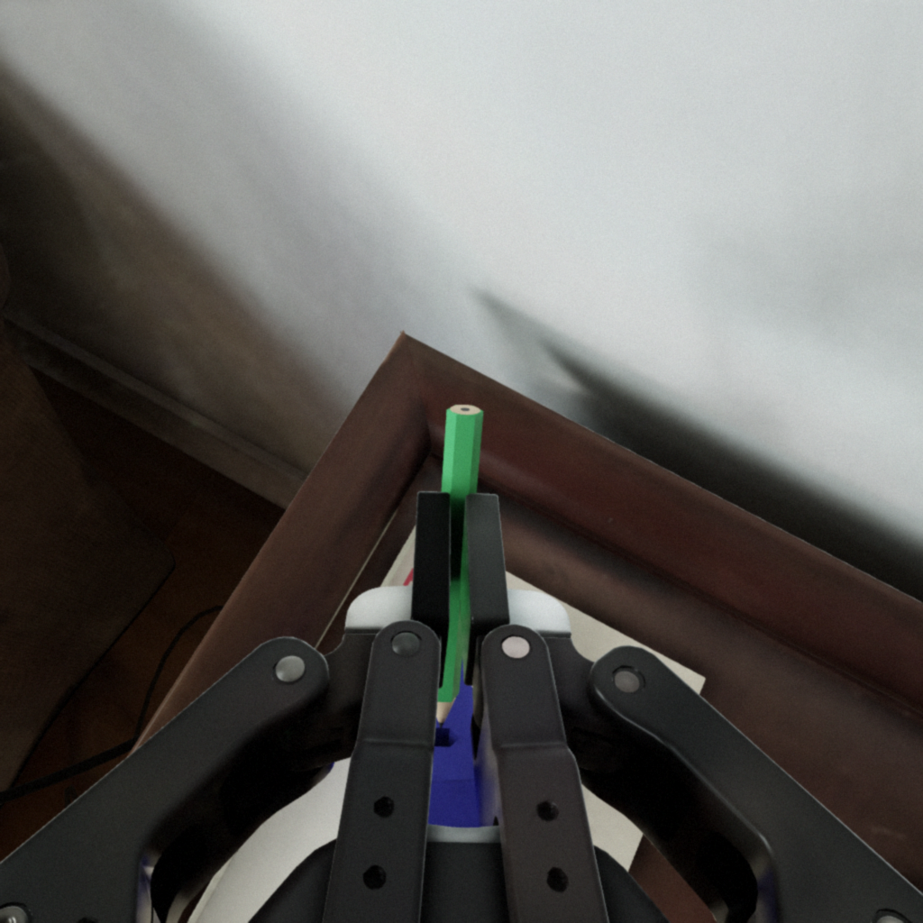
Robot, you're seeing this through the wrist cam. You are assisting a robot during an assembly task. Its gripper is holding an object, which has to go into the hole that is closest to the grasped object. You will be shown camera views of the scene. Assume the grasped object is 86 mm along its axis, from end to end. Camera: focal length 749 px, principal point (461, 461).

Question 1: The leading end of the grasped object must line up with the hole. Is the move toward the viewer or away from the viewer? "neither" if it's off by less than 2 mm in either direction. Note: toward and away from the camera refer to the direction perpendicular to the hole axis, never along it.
neither
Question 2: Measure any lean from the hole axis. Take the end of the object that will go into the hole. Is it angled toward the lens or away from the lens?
Away from the lens
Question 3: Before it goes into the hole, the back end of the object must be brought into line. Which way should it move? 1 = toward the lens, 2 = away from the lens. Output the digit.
2
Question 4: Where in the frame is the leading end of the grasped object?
(440, 728)
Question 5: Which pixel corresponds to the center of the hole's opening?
(441, 737)
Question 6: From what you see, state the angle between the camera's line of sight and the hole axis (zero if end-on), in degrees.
55
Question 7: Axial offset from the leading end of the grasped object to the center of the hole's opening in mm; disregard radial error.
2.5 mm
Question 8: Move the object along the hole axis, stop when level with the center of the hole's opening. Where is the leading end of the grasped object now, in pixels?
(440, 736)
